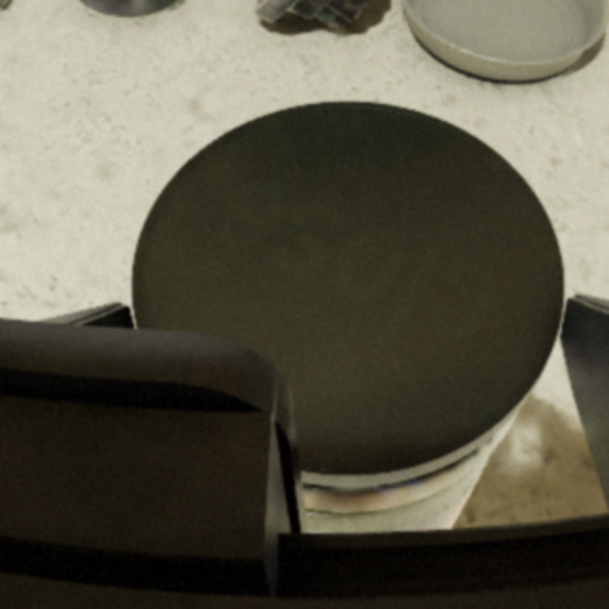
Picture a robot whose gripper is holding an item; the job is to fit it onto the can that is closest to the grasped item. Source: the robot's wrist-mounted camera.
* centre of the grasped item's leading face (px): (348, 288)
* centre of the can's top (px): (342, 318)
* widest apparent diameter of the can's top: 389 px
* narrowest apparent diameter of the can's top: 312 px
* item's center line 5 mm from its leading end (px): (347, 276)
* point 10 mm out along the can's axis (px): (347, 289)
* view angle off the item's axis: 26°
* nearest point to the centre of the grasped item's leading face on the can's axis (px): (346, 295)
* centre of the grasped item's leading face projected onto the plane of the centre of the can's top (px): (344, 311)
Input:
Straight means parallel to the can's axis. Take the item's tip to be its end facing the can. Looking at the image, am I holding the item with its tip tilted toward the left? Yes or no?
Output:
No
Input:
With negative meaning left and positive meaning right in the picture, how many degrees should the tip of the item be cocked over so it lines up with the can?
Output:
-4°
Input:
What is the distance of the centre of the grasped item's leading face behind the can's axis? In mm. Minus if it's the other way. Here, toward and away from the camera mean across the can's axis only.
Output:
1.6
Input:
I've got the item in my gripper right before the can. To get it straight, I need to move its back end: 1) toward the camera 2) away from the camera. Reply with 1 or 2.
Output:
2
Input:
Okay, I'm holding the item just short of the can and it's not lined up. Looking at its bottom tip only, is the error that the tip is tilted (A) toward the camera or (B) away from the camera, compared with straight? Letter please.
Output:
B
